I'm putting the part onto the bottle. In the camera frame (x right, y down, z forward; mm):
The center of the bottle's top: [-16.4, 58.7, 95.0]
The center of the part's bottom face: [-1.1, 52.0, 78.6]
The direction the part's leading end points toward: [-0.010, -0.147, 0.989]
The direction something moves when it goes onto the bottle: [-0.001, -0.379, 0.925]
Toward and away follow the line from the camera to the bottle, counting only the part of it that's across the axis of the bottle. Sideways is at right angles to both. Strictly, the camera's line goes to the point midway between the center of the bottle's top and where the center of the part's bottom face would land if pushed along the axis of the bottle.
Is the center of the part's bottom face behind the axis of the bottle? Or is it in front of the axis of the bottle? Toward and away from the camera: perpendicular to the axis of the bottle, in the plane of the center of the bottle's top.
In front
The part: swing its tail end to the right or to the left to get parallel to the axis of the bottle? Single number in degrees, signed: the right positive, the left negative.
1
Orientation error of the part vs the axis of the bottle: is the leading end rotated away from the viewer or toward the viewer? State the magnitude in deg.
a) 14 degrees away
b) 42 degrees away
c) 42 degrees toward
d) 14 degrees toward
a
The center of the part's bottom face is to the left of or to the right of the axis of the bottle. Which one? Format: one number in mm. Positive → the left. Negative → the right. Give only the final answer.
-13.9
